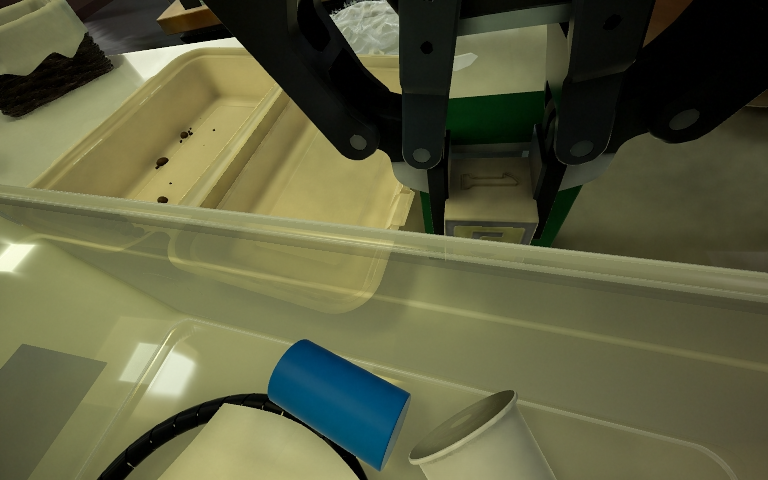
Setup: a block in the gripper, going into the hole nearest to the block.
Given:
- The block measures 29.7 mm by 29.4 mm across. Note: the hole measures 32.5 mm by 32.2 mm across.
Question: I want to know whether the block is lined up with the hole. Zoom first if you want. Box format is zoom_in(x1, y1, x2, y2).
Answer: zoom_in(430, 120, 590, 280)
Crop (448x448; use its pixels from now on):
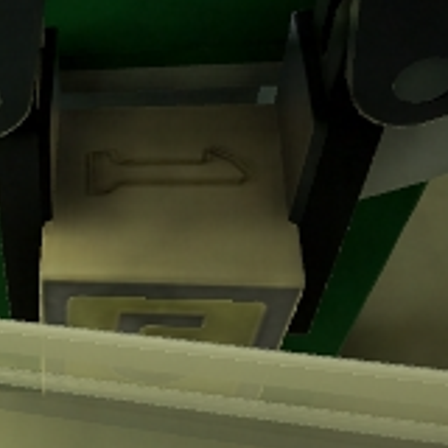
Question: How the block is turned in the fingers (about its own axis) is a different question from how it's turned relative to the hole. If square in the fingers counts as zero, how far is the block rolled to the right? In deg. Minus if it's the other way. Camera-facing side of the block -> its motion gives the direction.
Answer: 1
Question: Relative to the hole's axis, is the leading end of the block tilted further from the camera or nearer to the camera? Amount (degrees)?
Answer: 1° further
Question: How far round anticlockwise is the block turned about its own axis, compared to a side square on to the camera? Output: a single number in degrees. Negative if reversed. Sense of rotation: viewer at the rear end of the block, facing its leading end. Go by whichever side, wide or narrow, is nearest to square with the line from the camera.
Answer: -6
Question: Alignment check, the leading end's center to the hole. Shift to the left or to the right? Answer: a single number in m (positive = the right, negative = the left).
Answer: 0.000
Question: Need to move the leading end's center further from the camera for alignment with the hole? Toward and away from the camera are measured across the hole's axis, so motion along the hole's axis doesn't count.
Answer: Yes
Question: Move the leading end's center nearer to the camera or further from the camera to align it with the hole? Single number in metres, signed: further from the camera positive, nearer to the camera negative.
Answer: 0.002
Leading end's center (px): (153, 180)
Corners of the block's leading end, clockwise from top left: (53, 105), (283, 100), (241, 246), (53, 243)
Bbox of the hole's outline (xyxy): [45, 85, 294, 242]
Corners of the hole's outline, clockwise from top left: (45, 94), (294, 85), (249, 242), (49, 240)
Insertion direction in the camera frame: [0.17, -0.84, 0.52]
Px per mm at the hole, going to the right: 6.9
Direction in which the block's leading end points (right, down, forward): [0.18, -0.83, 0.53]
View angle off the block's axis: 46°
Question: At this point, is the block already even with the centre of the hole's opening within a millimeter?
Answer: No
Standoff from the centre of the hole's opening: 0.003 m
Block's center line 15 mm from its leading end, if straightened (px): (155, 260)
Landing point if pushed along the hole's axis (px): (153, 165)
